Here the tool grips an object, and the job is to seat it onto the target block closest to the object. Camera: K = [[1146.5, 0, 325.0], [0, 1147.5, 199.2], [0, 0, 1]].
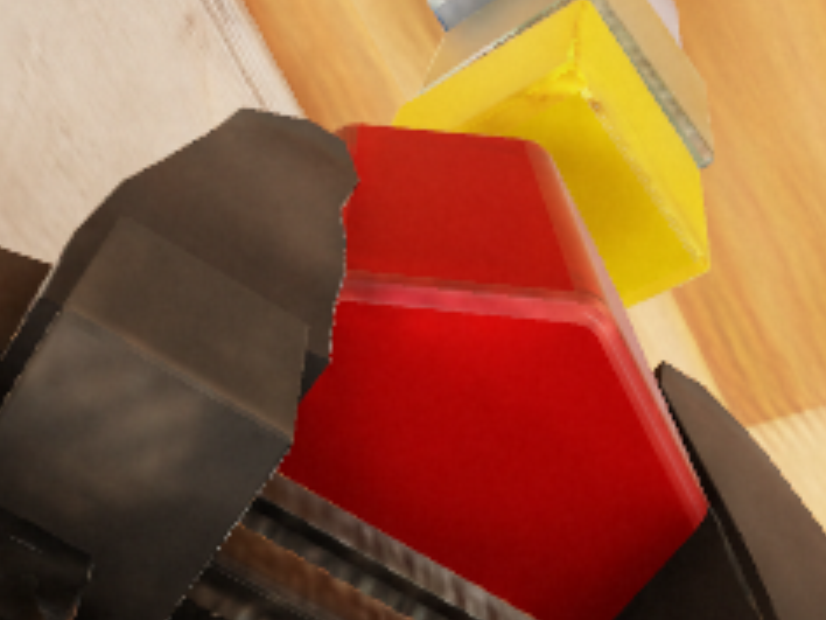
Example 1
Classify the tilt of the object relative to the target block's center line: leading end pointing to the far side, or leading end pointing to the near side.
Far side

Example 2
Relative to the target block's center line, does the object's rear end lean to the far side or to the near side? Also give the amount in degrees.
Near side, 8°

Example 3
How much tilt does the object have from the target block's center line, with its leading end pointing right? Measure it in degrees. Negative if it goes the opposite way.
-9

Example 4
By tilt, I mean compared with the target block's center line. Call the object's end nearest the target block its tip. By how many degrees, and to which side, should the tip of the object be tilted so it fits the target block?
9° to the right

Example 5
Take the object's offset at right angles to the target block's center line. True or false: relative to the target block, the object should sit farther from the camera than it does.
False

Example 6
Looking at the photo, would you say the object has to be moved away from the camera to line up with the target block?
No

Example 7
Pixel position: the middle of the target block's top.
(529, 234)

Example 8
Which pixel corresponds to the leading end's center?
(423, 292)

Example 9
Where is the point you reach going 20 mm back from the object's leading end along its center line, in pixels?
(427, 380)

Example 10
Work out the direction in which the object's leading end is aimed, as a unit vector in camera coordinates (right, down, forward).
[0.06, -0.34, 0.94]

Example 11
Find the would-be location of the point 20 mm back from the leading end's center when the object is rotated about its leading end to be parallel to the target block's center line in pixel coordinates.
(389, 397)

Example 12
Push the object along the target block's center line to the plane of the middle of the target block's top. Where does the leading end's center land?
(435, 255)
